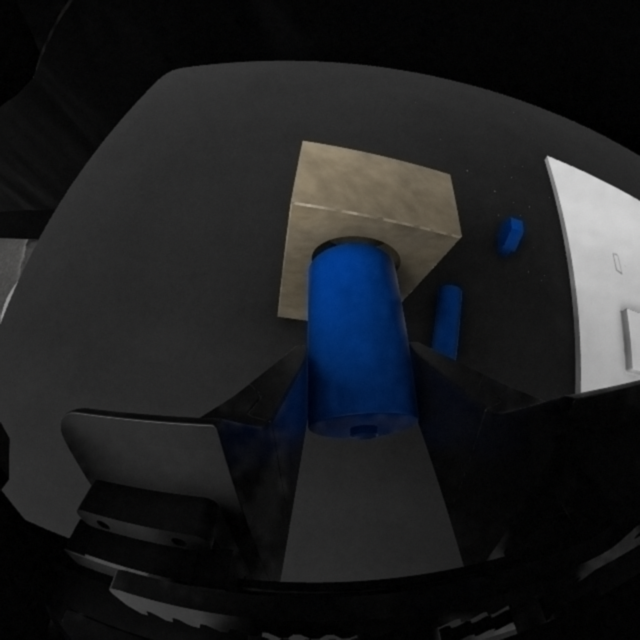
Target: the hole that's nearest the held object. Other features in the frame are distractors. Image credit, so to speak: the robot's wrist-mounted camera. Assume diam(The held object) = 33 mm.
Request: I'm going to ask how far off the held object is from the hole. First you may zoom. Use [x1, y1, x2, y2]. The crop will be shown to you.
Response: [210, 180, 510, 480]
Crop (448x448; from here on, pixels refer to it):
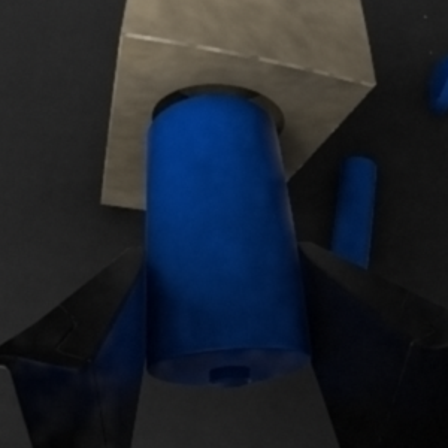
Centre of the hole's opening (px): (217, 123)
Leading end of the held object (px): (211, 138)
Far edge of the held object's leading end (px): (210, 176)
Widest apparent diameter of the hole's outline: 133 px
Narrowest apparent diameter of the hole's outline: 70 px
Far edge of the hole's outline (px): (216, 154)
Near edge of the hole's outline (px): (219, 84)
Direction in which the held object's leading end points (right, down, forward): [-0.02, -0.86, 0.52]
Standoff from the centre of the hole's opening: 4.4 mm
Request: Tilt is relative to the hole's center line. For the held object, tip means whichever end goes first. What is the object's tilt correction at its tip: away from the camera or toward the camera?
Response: The tip needs 10° toward the camera.
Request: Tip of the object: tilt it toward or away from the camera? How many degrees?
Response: Toward, 10°
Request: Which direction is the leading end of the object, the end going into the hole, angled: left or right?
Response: left
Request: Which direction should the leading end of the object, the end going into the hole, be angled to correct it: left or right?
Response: right
